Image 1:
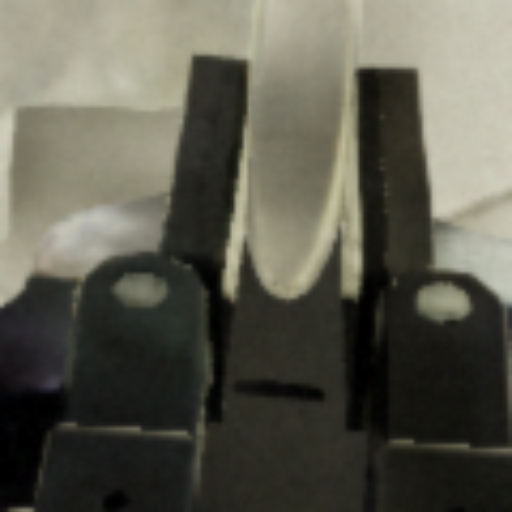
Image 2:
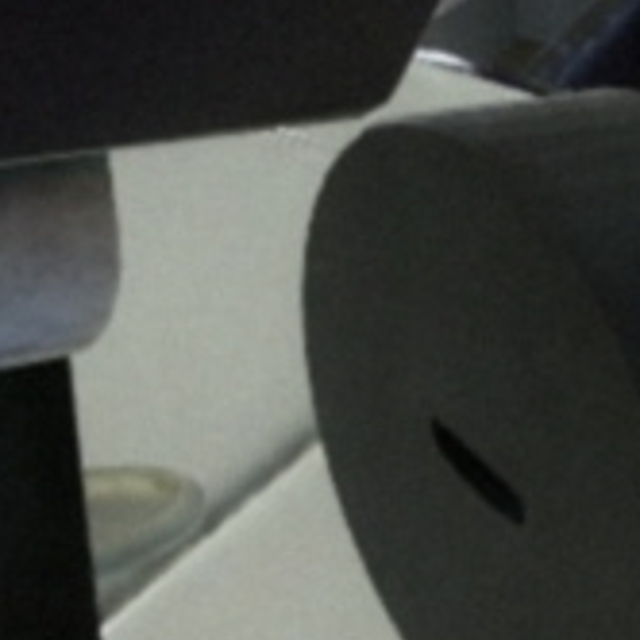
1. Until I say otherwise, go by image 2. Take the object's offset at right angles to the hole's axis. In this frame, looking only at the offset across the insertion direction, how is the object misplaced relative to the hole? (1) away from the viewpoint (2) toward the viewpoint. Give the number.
2

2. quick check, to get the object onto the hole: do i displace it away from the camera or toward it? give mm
away from the camera, 2.5 mm

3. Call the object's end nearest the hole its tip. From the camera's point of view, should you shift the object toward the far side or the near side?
The far side

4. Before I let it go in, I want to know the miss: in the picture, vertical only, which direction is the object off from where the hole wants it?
Up
